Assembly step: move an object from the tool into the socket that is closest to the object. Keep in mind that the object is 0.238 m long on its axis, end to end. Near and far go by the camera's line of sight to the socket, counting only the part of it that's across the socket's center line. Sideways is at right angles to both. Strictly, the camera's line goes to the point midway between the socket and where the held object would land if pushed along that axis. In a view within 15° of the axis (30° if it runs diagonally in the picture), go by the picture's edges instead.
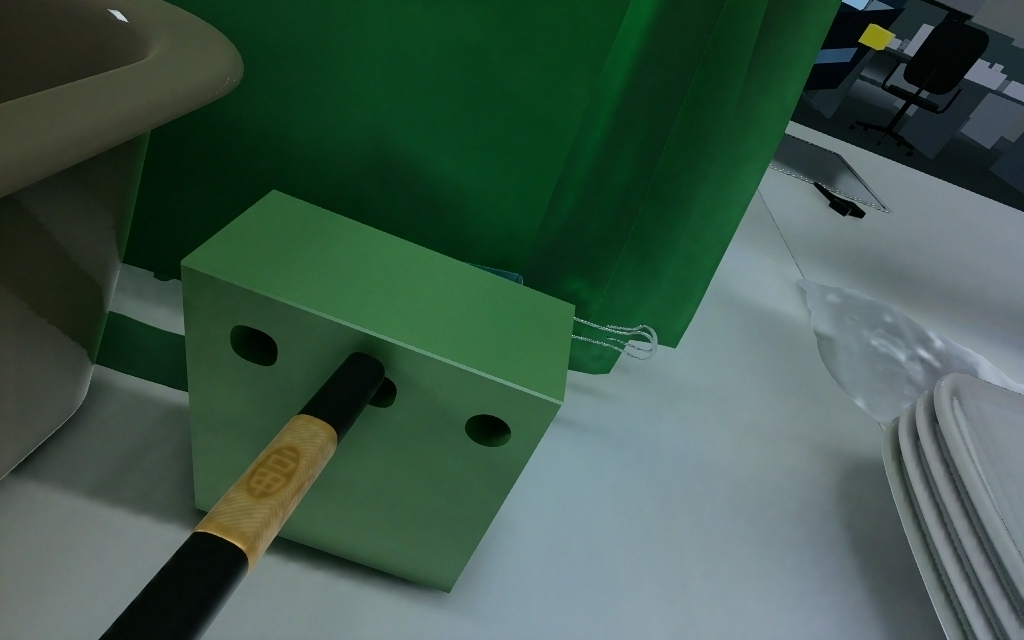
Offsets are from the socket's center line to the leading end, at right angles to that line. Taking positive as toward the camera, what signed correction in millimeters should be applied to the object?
-5.9 mm

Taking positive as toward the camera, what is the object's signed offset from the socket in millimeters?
+5.9 mm

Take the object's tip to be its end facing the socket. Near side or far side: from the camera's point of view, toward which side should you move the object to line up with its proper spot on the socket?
Far side

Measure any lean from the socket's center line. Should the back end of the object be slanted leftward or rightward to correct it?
It should be slanted rightward.

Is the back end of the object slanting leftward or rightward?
It slants leftward.

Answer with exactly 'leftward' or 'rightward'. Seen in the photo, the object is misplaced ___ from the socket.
leftward

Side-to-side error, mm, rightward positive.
-2.6 mm

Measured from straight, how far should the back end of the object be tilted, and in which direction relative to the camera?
6.9°, away from the camera

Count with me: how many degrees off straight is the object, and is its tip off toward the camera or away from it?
6.9 degrees, away from the camera.

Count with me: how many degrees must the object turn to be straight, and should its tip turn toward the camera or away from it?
6.9 degrees, toward the camera.
